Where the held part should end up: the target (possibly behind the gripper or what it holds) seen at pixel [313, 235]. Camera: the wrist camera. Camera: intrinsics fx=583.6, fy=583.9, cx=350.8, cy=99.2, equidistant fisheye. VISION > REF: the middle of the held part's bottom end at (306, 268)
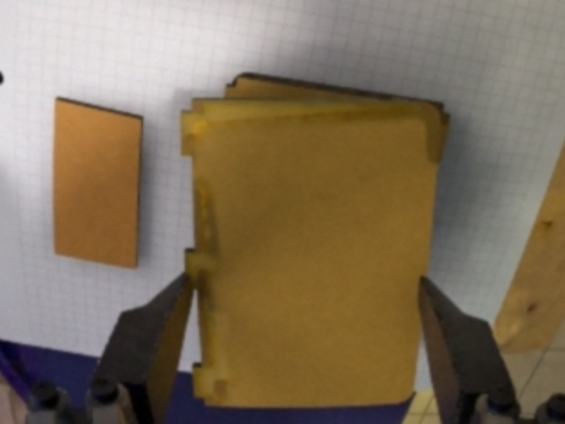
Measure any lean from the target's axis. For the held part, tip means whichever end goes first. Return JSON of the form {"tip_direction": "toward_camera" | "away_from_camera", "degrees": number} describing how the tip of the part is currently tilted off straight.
{"tip_direction": "away_from_camera", "degrees": 11}
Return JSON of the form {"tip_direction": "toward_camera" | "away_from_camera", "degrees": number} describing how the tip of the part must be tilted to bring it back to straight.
{"tip_direction": "toward_camera", "degrees": 11}
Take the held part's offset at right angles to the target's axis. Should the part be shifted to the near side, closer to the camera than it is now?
No
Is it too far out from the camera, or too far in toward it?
Too far in toward the camera, 3.3 mm.
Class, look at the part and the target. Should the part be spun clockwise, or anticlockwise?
clockwise
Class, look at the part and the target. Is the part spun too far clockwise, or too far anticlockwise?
anticlockwise
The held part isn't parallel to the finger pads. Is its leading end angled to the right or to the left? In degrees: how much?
Can't tell exactly from this view: probably between 9° left and 34° right. I'd look again from closer, or from another side.
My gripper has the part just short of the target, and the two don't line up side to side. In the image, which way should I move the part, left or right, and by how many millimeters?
Right, 3.2 mm
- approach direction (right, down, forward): [-0.11, -0.34, 0.94]
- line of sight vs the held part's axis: 26°
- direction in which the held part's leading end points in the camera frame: [-0.10, -0.16, 0.98]
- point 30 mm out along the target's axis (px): (319, 289)
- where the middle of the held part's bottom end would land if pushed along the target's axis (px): (303, 227)
